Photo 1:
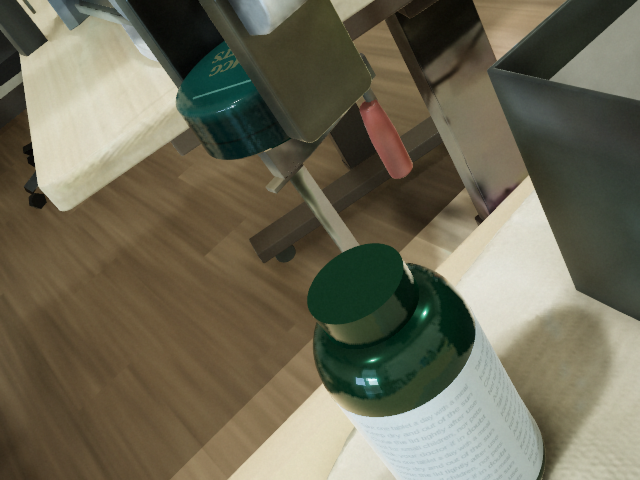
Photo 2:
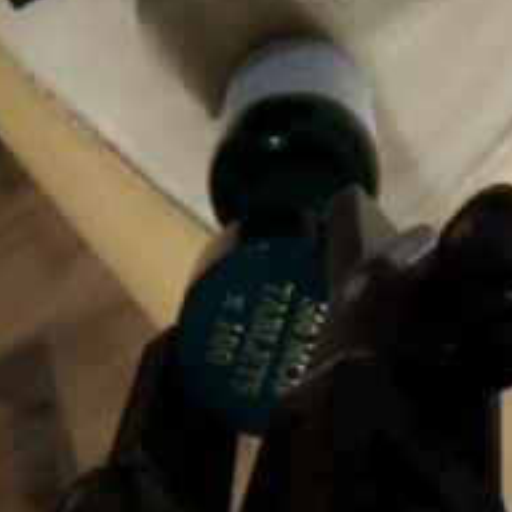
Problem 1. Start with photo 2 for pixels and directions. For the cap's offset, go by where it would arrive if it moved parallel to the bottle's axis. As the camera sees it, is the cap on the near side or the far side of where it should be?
the near side
